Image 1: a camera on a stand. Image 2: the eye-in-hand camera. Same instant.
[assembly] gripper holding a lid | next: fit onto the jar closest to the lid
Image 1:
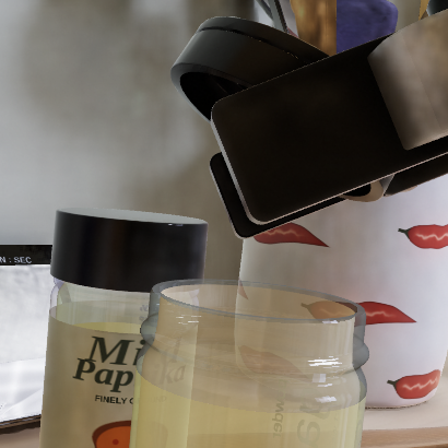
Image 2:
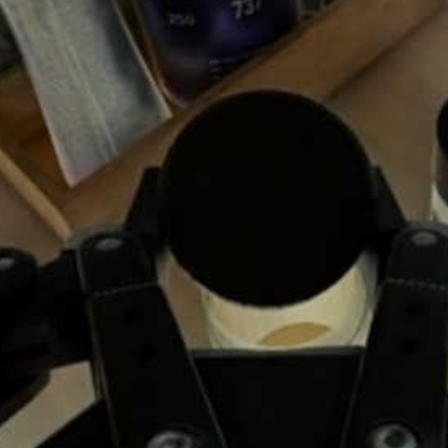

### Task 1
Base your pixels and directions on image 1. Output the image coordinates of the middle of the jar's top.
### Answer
(257, 296)
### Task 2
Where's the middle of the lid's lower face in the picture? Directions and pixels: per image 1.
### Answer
(272, 137)
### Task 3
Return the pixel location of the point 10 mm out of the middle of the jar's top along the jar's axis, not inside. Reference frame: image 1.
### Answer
(262, 249)
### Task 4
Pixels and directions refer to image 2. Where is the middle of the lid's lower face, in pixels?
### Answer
(266, 201)
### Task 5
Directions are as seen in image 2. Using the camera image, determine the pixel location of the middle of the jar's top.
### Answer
(281, 275)
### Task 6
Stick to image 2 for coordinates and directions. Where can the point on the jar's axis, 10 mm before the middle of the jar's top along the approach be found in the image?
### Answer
(277, 255)
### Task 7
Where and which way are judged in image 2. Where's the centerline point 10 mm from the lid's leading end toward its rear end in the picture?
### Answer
(268, 193)
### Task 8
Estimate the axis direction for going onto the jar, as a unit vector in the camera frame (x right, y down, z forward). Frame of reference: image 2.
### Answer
[0.10, 0.69, 0.72]
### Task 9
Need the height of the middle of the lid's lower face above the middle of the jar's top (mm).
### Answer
33.3
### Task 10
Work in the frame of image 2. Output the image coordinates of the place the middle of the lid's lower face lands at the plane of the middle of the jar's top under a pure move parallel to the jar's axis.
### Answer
(281, 274)
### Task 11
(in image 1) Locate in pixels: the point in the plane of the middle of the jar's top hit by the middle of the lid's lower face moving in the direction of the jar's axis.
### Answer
(256, 296)
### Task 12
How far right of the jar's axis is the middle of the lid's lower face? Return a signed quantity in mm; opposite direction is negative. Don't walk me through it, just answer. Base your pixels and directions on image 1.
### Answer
-0.2
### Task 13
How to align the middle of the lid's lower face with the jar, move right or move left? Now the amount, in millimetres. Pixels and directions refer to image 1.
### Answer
0.2 mm right
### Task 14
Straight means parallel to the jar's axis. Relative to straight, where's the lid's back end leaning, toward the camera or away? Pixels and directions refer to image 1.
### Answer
It's leaning away from the camera.
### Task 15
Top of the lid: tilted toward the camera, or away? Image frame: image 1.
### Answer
Away
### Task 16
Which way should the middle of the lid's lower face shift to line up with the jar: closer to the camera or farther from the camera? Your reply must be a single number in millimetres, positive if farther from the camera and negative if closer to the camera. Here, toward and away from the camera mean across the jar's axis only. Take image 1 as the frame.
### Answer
0.1
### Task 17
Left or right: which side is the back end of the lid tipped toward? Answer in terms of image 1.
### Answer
Right
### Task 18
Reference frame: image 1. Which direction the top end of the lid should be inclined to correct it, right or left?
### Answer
It should be inclined to the left.
